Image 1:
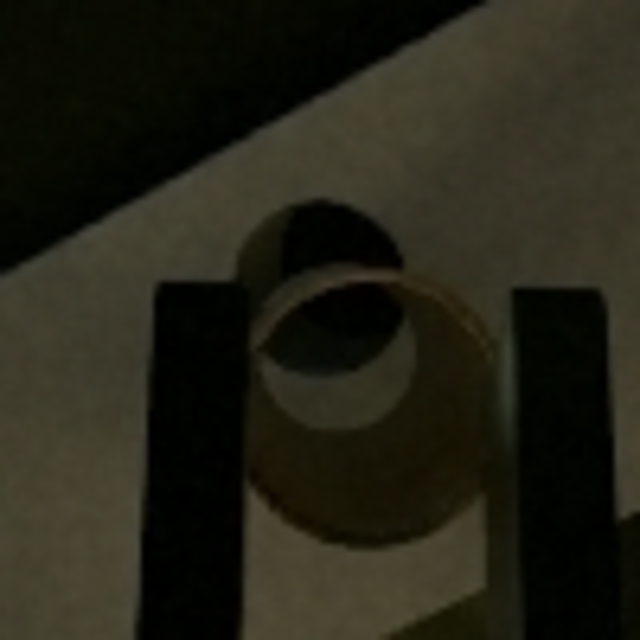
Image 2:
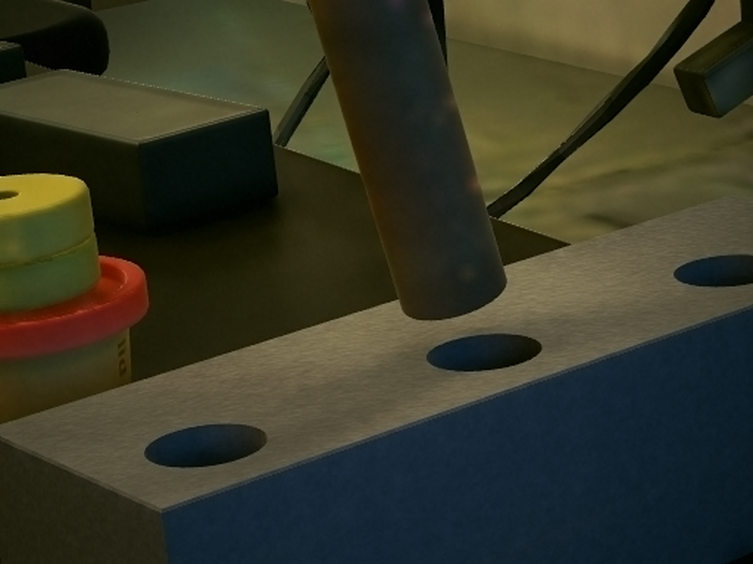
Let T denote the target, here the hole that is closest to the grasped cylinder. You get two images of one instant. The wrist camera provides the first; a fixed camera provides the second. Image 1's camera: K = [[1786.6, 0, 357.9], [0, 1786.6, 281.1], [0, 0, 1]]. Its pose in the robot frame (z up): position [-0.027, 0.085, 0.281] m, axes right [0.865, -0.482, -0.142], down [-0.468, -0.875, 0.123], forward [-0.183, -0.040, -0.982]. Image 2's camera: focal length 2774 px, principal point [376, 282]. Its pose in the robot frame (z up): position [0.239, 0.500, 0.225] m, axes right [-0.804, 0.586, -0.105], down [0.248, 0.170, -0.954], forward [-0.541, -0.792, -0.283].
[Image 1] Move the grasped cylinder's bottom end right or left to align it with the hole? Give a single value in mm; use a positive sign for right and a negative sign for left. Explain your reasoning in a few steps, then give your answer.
Leading end at [337, 352], hole at [319, 289]
Gap along the axis ≈ 10.8 mm
Pushed straight in, it lands at [349, 339]
Its miss has a component of 30.2 px right
Scale that way ≈ 7.56 px/mm
Offset = 30.2 / 7.56 = 4.0 mm
So: -4.0
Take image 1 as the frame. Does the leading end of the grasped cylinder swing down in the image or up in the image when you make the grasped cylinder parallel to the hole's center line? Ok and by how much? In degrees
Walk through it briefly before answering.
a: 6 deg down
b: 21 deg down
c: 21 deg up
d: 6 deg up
Leading end at [337, 352]
50 mm back along its center line: [352, 378]
If it were straight, that would be at [258, 435]
The difference has a component of 56.9 px up in the image
At about 10.12 px/mm, that's 56.9 / 10.12 = 5.6 mm
Its back end leans asin(5.6 / 50) = 6° that way, so its leading end points down in the image
So: d
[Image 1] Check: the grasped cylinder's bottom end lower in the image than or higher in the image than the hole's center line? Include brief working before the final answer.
Leading end at [337, 352], hole at [319, 289]
Gap along the axis ≈ 10.8 mm
Pushed straight in, it lands at [349, 339]
Its miss has a component of 49.3 px down in the image
Scale that way ≈ 7.57 px/mm
Offset = 49.3 / 7.57 = 6.5 mm
So: lower
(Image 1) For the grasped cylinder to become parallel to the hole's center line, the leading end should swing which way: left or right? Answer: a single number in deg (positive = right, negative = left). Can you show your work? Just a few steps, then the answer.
Leading end at [337, 352]
50 mm back along its center line: [352, 378]
If it were straight, that would be at [258, 435]
The difference has a component of 92.4 px right
At about 10.15 px/mm, that's 92.4 / 10.15 = 9.1 mm
Its back end leans asin(9.1 / 50) = 10° that way, so its leading end points left
So: 10
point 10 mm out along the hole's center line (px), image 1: [306, 299]
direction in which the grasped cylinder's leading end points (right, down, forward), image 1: [-0.04, -0.01, 1.00]
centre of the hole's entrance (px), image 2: [484, 352]
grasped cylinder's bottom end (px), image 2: [454, 294]
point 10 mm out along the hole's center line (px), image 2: [479, 304]
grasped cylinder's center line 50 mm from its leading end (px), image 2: [387, 68]
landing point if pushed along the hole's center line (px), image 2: [459, 345]
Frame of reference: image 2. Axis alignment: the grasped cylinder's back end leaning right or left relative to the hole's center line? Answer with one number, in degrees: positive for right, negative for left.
-10
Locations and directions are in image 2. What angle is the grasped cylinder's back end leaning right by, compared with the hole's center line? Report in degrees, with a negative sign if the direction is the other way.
-10
